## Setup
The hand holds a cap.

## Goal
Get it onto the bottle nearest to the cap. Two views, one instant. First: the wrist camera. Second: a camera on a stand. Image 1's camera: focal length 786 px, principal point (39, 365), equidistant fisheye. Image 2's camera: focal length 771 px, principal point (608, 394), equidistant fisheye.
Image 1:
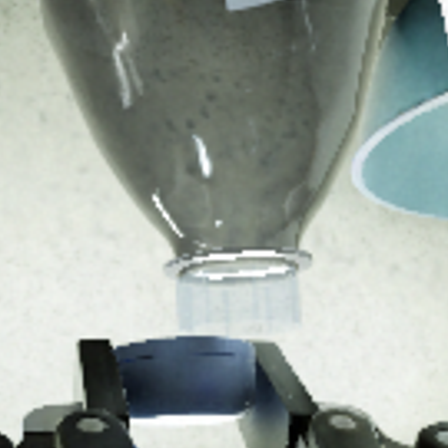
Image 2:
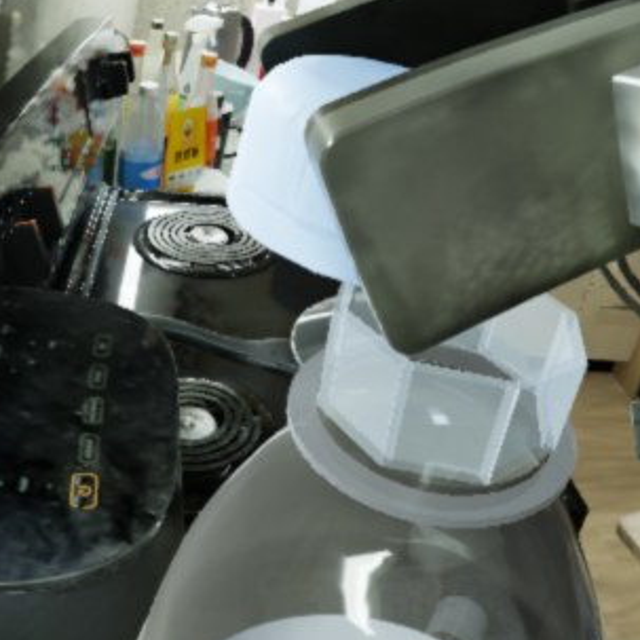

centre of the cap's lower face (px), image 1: (179, 350)
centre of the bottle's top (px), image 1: (241, 330)
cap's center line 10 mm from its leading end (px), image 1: (182, 396)
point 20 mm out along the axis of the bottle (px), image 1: (245, 426)
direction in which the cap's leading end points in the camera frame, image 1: [-0.02, -0.99, 0.17]
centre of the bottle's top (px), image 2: (462, 310)
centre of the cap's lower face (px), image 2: (373, 224)
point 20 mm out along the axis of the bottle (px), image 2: (519, 120)
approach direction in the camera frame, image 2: [-0.33, 0.81, 0.49]
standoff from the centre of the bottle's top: 3.3 mm
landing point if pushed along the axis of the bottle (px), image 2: (367, 251)
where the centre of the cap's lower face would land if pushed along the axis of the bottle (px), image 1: (179, 335)

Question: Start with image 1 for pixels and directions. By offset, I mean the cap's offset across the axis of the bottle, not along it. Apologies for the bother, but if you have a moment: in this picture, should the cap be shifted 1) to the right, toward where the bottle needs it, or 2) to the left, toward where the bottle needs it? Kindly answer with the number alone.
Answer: 1

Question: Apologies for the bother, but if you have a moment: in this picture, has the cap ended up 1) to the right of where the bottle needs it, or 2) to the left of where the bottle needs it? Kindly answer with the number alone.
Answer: 2

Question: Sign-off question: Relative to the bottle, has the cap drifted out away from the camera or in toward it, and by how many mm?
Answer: Out away from the camera, 4.0 mm

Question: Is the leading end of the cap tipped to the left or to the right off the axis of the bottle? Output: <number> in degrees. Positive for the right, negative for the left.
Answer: -1

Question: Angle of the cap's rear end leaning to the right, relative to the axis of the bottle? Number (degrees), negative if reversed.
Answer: +1

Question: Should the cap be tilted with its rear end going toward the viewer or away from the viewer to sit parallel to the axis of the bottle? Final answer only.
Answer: away
